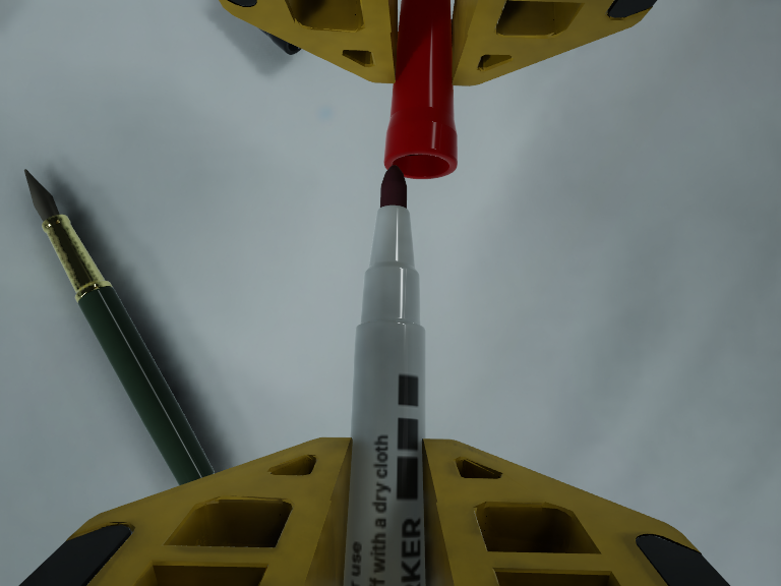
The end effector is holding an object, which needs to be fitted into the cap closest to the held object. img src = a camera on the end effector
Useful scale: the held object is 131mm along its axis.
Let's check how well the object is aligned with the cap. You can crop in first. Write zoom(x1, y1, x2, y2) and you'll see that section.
zoom(240, 90, 490, 340)
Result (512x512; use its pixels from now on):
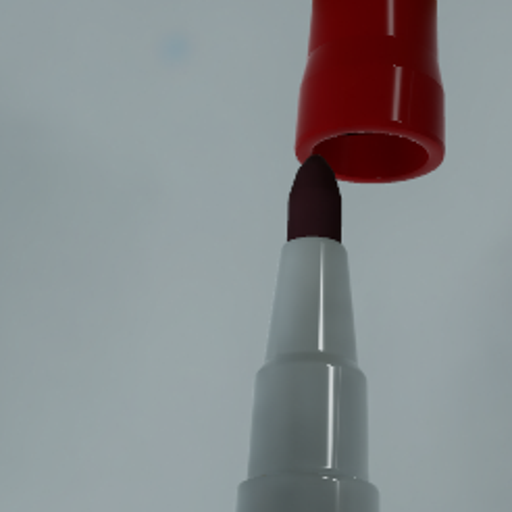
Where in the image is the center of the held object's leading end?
(315, 157)
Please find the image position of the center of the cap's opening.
(369, 157)
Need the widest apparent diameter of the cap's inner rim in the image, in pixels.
113 px
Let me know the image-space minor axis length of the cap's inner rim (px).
44 px
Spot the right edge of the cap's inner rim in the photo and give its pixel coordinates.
(426, 159)
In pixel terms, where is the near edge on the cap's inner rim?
(371, 134)
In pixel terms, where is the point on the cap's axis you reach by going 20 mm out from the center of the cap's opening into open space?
(361, 369)
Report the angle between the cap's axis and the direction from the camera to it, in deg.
68 degrees
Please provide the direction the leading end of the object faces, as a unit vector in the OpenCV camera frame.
[0.02, -0.96, 0.28]
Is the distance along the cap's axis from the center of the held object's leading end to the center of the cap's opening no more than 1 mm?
no
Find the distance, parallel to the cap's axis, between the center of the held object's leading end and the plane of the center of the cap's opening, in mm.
3 mm
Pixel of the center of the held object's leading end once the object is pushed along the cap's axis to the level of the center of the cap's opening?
(317, 118)
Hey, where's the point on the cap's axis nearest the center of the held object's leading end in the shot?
(368, 193)
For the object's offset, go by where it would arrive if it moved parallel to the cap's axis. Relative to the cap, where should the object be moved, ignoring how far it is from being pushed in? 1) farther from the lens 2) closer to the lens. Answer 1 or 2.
1
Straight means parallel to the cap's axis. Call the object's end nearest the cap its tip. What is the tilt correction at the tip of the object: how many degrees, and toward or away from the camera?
6° toward the camera
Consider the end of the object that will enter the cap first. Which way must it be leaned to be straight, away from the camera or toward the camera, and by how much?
Toward the camera, 6°
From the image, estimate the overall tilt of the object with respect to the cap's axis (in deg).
6 degrees
